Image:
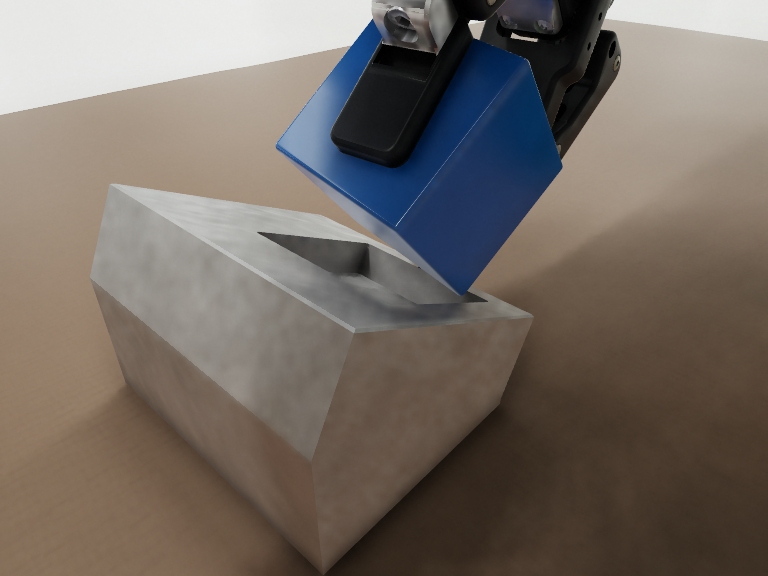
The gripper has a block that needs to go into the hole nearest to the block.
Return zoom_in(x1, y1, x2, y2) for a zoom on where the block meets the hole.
zoom_in(130, 0, 600, 470)
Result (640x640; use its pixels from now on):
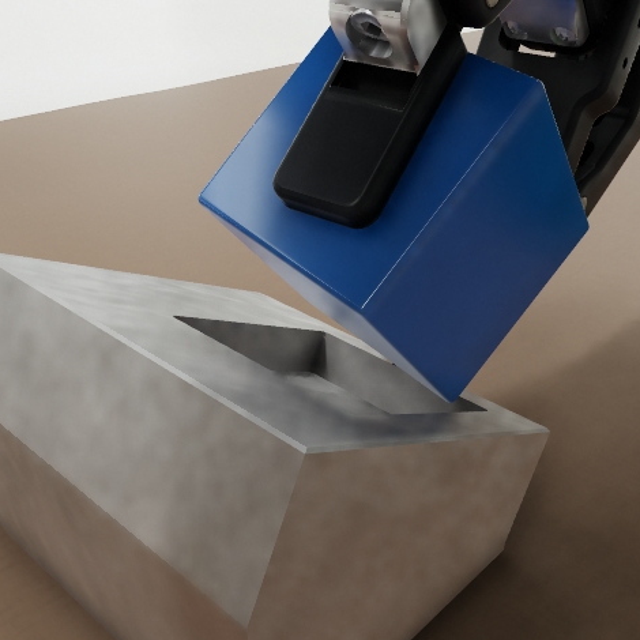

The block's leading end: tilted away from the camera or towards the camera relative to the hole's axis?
Towards

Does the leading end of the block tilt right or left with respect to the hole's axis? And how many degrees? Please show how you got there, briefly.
Leading end at (329, 307)
30 mm back along its center line: (418, 192)
If it were straight, that would be at (375, 164)
The difference has a component of 49.8 px right
At about 4.96 px/mm, that's 49.8 / 4.96 = 10.0 mm
Its rear end leans asin(10.0 / 30) = 19° that way, so its leading end points left
Answer: 19 degrees left

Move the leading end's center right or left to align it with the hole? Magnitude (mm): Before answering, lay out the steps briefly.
Leading end at (329, 307), hole at (335, 364)
Gap along the axis ≈ 13.1 mm
Pushed straight in, it lands at (309, 366)
Its miss has a component of 24.1 px left
Scale that way ≈ 4.62 px/mm
Offset = 24.1 / 4.62 = 5.2 mm
Answer: 5.2 mm right

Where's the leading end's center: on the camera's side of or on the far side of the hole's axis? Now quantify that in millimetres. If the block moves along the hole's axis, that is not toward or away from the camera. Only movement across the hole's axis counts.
10.0 mm to the camera's side

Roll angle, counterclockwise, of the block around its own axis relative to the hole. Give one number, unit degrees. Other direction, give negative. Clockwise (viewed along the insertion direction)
0

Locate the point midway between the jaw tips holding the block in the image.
(368, 290)

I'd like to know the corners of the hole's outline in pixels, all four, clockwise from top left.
(169, 314), (324, 331), (490, 411), (353, 415)

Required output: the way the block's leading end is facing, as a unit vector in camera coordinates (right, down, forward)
[-0.61, 0.79, 0.01]

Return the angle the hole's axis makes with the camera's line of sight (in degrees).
78
